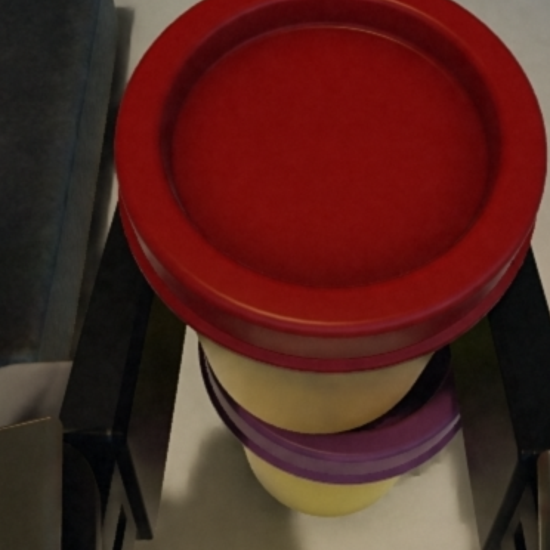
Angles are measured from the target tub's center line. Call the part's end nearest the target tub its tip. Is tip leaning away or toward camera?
away
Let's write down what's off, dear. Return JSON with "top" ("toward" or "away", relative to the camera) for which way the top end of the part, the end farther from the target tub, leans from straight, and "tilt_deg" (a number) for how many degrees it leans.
{"top": "toward", "tilt_deg": 7.4}
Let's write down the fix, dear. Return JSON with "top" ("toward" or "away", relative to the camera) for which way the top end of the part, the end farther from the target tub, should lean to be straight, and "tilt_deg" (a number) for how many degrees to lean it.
{"top": "away", "tilt_deg": 7.4}
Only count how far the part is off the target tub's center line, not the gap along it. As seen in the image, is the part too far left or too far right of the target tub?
Too far left
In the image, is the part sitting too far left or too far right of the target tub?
Left
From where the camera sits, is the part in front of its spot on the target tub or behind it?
in front
